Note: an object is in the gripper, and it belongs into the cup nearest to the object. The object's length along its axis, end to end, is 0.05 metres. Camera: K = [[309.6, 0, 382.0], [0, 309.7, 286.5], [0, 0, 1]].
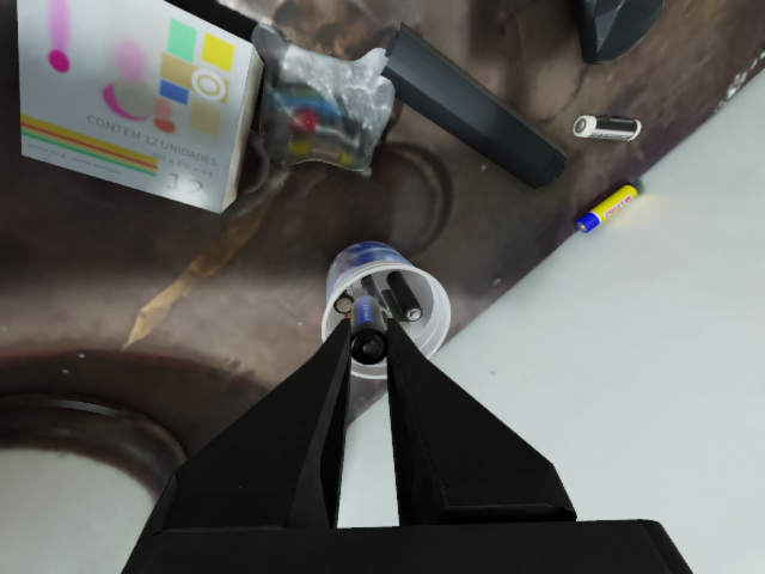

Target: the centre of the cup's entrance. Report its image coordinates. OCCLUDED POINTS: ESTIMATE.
[389, 327]

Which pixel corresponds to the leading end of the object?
[365, 308]

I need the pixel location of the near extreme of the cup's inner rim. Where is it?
[368, 274]

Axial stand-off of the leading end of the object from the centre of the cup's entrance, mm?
21 mm

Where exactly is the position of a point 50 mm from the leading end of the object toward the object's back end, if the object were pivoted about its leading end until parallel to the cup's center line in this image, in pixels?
[389, 375]

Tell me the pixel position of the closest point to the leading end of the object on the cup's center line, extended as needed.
[398, 347]

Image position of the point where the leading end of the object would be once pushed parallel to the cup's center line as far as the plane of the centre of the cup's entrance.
[359, 290]

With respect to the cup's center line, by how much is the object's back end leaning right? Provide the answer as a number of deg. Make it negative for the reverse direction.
-3

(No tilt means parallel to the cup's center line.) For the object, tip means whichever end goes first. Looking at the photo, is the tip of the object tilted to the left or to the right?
To the right.

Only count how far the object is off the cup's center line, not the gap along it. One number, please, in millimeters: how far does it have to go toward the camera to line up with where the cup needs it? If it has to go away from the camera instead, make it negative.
-31 mm

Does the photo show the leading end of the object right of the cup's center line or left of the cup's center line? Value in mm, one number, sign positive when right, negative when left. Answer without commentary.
-8

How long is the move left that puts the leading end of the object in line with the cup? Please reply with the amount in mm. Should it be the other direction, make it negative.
-8

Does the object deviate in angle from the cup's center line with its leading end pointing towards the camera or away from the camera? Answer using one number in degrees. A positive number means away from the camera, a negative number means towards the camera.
15

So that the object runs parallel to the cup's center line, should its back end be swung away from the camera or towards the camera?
Away
